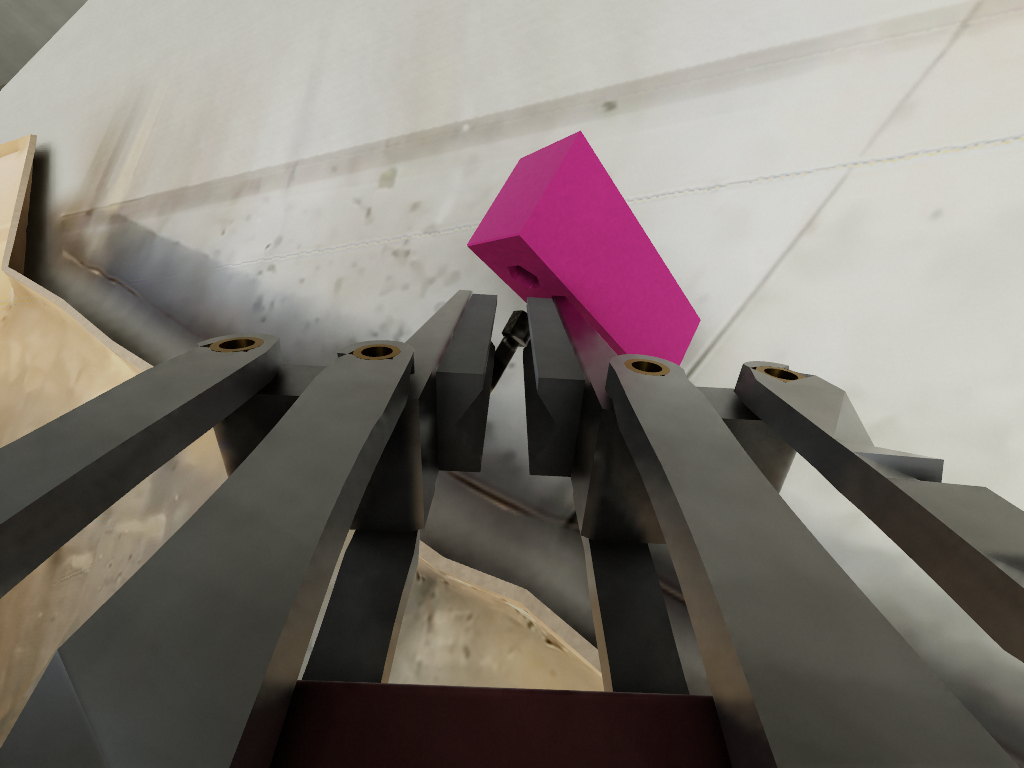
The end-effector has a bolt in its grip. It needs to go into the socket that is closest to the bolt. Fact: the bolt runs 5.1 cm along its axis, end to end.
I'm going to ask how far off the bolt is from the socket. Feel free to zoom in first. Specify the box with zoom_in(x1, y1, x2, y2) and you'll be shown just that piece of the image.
zoom_in(460, 210, 620, 370)
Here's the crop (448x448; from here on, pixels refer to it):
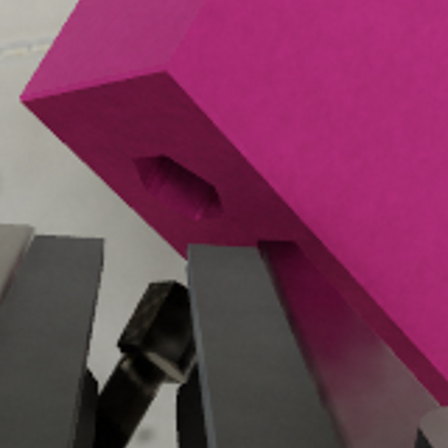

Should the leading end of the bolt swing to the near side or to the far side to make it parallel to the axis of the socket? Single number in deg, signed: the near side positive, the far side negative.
3

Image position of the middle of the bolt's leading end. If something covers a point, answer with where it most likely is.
(185, 301)

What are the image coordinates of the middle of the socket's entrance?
(179, 188)

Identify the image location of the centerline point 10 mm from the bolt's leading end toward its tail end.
(144, 374)

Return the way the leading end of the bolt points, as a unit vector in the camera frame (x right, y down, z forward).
[0.46, -0.86, 0.23]

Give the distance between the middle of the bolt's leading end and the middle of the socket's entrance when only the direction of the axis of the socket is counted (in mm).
12.2

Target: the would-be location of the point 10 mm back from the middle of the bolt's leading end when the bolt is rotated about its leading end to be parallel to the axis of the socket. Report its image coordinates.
(143, 375)

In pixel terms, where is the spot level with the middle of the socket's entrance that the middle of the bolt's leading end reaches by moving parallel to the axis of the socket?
(234, 213)
